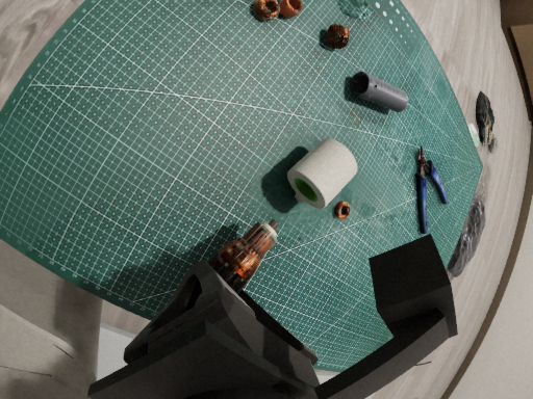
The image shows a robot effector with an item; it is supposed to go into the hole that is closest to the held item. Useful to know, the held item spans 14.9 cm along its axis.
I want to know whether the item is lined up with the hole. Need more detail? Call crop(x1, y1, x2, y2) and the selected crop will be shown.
crop(210, 120, 380, 290)
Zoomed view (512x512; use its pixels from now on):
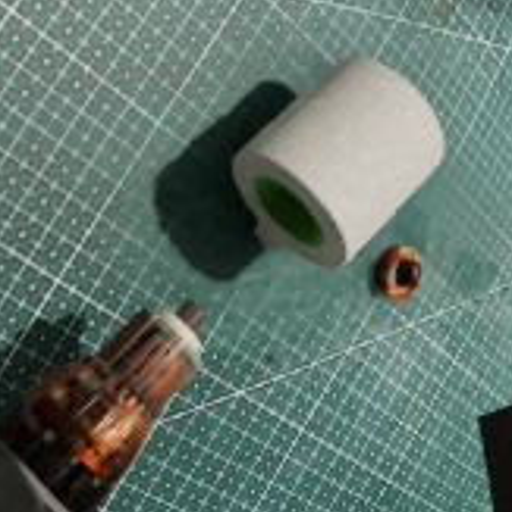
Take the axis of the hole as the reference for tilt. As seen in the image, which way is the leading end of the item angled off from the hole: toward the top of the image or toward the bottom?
top
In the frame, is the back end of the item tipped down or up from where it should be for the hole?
down
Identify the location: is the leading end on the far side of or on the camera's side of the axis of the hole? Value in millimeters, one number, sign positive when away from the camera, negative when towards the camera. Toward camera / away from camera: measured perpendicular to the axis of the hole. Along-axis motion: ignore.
-10
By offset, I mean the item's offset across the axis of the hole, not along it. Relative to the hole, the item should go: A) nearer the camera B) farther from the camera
B
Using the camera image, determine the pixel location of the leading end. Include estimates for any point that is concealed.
(198, 308)
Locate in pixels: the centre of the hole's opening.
(287, 212)
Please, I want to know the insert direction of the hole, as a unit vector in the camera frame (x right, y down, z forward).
[0.70, -0.66, 0.26]
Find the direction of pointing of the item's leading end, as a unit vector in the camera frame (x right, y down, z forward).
[0.69, -0.68, 0.24]
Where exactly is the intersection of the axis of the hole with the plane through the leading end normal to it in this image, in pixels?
(187, 310)
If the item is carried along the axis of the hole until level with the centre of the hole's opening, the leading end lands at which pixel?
(303, 206)
